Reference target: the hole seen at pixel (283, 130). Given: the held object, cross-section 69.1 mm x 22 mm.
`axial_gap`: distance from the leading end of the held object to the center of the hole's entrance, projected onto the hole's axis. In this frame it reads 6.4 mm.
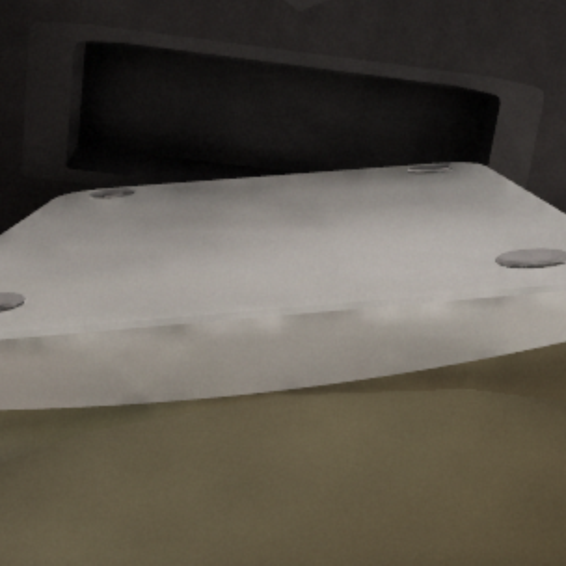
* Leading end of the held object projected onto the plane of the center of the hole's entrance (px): [279, 222]
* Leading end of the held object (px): [278, 238]
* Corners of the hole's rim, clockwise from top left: [74, 36], [502, 92], [478, 217], [65, 168]
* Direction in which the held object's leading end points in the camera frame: [-0.09, -0.06, 0.99]

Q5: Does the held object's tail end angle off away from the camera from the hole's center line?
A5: No

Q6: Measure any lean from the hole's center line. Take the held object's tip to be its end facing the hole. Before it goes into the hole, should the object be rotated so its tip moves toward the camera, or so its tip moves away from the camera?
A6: It should be rotated so its tip moves toward the camera.

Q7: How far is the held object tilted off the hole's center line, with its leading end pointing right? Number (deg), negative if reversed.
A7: 0

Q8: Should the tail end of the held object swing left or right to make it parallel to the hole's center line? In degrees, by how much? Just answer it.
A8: 0°

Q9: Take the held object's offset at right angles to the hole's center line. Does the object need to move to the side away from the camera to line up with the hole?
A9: No

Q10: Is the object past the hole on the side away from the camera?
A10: Yes

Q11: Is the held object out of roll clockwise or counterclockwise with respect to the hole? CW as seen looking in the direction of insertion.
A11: Counterclockwise
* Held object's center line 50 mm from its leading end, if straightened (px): [264, 406]
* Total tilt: 16°
